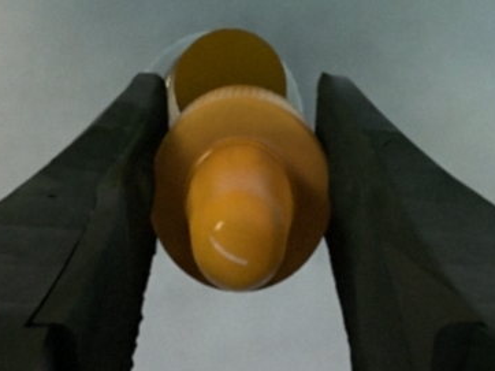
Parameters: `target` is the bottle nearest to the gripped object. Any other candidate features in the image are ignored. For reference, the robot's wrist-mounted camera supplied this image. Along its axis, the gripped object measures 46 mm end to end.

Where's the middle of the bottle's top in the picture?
x=230, y=83
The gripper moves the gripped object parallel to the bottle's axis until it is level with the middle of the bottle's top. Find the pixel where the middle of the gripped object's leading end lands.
x=236, y=169
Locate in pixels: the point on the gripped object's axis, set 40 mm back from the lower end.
x=239, y=235
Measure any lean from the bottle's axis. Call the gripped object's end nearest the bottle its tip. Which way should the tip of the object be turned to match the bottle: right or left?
Left
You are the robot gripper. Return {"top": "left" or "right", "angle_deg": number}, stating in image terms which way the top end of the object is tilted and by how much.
{"top": "left", "angle_deg": 5}
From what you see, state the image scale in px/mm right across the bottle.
4.5
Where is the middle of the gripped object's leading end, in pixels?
x=241, y=168
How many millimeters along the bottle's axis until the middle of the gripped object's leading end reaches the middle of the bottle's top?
Can't tell exactly from nearly end-on: probably 6 to 20 mm. A look from the side would help.
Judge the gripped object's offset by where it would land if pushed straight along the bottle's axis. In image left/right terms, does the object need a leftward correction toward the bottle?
Yes
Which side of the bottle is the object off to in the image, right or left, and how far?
Right, 1.4 mm
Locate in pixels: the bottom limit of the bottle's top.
x=229, y=144
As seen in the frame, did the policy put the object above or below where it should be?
Below
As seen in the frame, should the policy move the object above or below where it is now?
Above
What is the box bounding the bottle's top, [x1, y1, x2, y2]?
[173, 28, 286, 143]
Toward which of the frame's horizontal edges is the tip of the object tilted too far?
Toward the top edge
